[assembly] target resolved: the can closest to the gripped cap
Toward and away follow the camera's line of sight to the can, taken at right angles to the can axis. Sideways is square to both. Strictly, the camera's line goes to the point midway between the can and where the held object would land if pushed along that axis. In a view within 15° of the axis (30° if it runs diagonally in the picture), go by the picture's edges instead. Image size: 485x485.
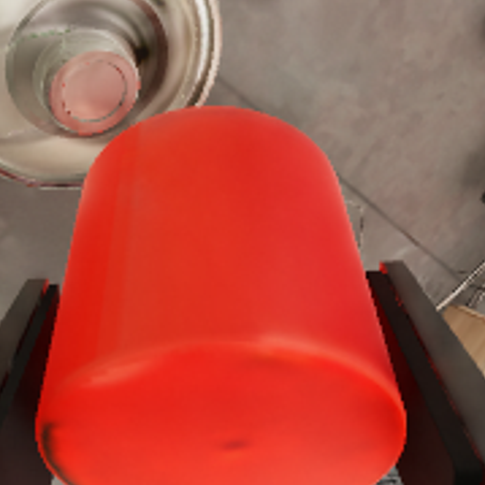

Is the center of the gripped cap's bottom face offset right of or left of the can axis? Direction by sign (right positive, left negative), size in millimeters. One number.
4.1
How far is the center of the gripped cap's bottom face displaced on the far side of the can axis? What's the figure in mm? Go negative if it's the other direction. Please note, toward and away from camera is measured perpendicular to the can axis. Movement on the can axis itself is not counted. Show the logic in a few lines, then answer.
Leading end at (210, 212), can at (94, 93)
Gap along the axis ≈ 23.4 mm
Pushed straight on, it lands at (167, 158)
Its miss has a component of 95.9 px away from the camera
Scale that way ≈ 3.46 px/mm
Offset = 95.9 / 3.46 = 27.7 mm
Answer: 27.7
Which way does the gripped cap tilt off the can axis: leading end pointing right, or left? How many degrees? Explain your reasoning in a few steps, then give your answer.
Leading end at (210, 212)
50 mm back along its center line: (219, 445)
If it were straight, that would be at (359, 401)
The difference has a component of 137.7 px left
At about 6.65 px/mm, that's 137.7 / 6.65 = 20.7 mm
Its back end leans asin(20.7 / 50) = 24° that way, so its leading end points right
Answer: Right, 24°
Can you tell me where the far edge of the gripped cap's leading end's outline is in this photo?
(258, 288)
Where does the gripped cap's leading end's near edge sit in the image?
(149, 117)
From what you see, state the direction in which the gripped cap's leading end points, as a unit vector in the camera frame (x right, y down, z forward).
[0.01, -0.58, 0.81]
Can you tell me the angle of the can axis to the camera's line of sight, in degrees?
31°
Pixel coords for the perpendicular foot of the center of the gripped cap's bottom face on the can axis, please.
(132, 144)
